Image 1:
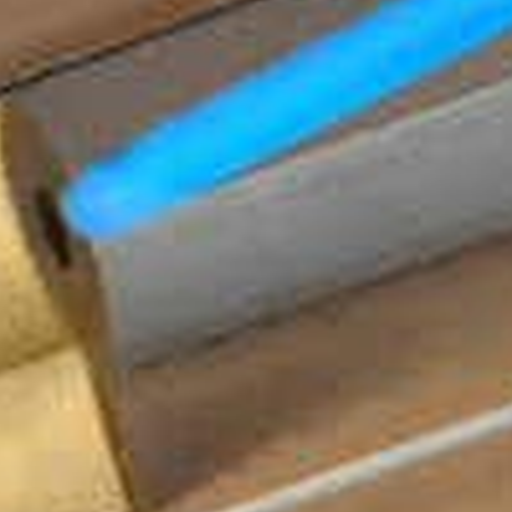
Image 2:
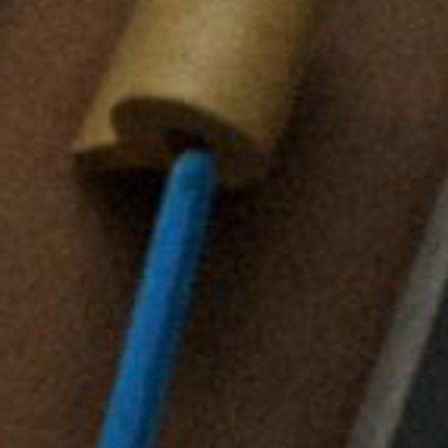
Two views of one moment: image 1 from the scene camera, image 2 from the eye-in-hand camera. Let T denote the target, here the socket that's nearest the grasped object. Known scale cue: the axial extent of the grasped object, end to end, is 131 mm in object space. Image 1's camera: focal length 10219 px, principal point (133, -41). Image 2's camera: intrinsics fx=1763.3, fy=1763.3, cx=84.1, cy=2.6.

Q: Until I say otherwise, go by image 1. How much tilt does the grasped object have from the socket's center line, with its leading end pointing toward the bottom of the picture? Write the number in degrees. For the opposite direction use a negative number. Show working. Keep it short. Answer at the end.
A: Leading end at (66, 217)
30 mm back along its center line: (417, 31)
If it were straight, that would be at (434, 82)
The difference has a component of 53.4 px toward the top of the picture
At about 13.42 px/mm, that's 53.4 / 13.42 = 4.0 mm
Its back end leans asin(4.0 / 30) = 8° that way, so its leading end points toward the bottom of the picture
So: 8

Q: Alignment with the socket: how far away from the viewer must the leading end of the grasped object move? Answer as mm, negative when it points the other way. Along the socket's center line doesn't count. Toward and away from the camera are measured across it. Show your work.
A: Image 1: leading end at (66, 217), socket at (53, 227)
Image 2: leading end at (198, 156), socket at (186, 144)
Let g be the gap along the axis, d the offset away from image 1's camera, and s the offset downward in image 1
s ≈ -0.3 mm
In image 1 it looks 1.1 mm out along the axis: 0.97 g + 0.23 d = 1.1
In image 2 it looks 1.9 mm across the axis (right is positive): 0.94 d - 0.35 s = 1.9
Solving: g = 0.7 mm, d = 1.9 mm
So: -1.9

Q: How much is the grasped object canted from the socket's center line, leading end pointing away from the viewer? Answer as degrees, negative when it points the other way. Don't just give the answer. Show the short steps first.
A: If it were straight, the grasped object would be seen about 77° from end-on
It's seen about 81° from end-on
Its back end leans 81 - 77 = 4° away from the viewer, so its leading end points toward the viewer
So: -4

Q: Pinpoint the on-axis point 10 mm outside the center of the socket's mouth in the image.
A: (175, 182)

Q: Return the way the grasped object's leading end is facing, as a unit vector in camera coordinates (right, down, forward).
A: [-0.87, 0.47, 0.13]

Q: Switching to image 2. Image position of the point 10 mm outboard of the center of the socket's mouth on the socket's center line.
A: (158, 212)

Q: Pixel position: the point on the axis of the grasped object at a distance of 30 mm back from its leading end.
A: (143, 373)

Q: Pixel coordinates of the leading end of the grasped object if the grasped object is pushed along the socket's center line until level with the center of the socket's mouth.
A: (200, 151)

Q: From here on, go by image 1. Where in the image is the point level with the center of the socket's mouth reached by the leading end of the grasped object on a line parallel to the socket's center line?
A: (57, 221)

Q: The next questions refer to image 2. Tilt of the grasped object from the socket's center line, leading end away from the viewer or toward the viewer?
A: Away

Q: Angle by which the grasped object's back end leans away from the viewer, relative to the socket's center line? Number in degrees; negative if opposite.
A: -6

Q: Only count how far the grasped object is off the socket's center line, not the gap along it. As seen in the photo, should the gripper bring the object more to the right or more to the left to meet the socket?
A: It should bring it more to the left.

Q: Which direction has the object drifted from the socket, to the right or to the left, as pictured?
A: It has drifted to the right.
